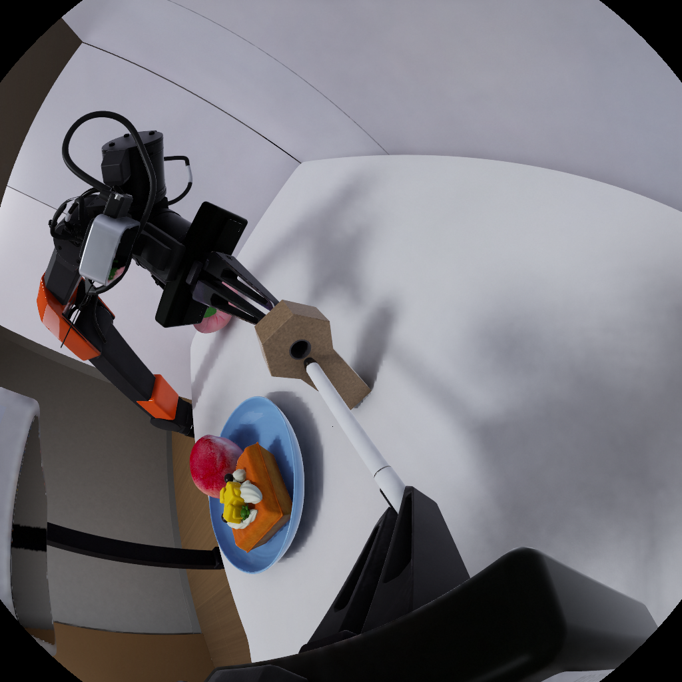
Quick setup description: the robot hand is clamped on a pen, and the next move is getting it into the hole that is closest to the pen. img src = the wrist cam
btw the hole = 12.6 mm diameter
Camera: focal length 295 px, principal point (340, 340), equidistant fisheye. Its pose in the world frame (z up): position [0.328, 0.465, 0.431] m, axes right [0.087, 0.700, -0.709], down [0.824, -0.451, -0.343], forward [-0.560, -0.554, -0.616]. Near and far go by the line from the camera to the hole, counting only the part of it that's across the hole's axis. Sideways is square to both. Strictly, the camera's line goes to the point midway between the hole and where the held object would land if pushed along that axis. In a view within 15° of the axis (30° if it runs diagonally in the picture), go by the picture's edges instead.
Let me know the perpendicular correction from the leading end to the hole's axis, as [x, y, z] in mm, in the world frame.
[-1.9, 3.1, 6.9]
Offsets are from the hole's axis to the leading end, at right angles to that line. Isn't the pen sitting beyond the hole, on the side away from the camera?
Yes
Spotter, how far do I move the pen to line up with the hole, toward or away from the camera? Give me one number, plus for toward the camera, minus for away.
+7.8 mm
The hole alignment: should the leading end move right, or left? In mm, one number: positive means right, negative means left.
-0.1
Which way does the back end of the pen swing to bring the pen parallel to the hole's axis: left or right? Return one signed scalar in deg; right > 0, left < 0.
1
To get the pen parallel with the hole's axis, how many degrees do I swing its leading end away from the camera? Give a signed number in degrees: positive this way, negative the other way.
1
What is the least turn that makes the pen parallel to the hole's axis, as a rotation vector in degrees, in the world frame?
[0, -1, 1]
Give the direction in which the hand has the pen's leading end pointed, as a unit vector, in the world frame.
[-0.87, -0.50, 0.01]
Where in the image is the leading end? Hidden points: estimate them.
(307, 360)
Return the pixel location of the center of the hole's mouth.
(300, 349)
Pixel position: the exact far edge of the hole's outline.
(304, 356)
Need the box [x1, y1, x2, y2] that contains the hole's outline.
[290, 340, 309, 358]
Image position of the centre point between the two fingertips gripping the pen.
(406, 502)
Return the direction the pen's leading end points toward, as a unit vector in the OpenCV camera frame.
[-0.43, -0.49, 0.75]
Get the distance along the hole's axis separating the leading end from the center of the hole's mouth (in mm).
3.4 mm
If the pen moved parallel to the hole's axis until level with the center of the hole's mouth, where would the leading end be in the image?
(305, 357)
